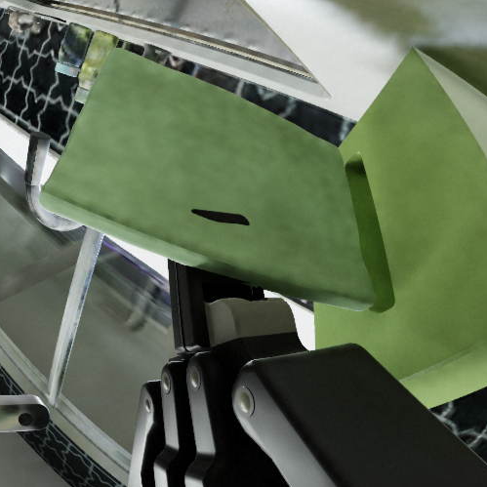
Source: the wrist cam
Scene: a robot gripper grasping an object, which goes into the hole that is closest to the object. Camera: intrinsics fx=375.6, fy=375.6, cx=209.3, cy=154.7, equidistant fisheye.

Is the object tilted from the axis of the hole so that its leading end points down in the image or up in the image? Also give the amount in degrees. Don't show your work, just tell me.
down, 2°
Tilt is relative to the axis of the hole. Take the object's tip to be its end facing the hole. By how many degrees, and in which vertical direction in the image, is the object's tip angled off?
2° down
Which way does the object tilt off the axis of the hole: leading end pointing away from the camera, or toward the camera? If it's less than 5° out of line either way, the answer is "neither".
away
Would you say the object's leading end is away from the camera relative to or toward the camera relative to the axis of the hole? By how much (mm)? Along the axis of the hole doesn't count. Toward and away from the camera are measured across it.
toward, 0.7 mm
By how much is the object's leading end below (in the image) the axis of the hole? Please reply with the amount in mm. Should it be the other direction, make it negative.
0.7
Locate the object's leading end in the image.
(350, 222)
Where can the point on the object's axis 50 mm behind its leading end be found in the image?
(238, 178)
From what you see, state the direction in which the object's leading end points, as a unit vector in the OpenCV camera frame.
[0.89, 0.37, 0.26]
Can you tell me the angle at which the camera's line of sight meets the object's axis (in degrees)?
51°
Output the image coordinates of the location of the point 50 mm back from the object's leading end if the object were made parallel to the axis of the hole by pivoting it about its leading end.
(231, 181)
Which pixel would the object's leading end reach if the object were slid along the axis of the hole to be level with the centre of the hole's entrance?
(364, 227)
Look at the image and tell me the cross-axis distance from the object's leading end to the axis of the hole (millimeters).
1.0 mm
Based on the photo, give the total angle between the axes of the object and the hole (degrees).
7°
